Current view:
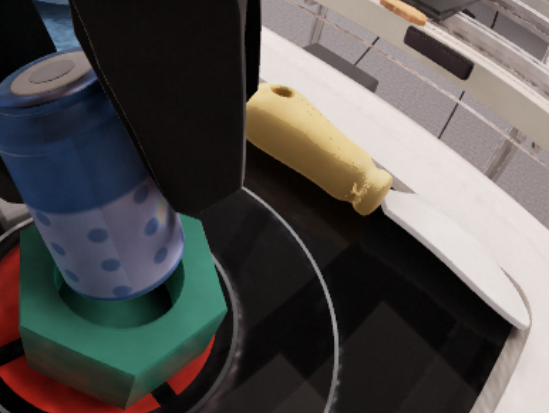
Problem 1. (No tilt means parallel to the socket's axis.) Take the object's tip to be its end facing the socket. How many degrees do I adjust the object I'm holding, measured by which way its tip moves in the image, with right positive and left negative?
-20°
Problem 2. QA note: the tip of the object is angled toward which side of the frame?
Right
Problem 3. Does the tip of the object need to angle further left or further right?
Further left
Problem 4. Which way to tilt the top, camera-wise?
Toward the camera.
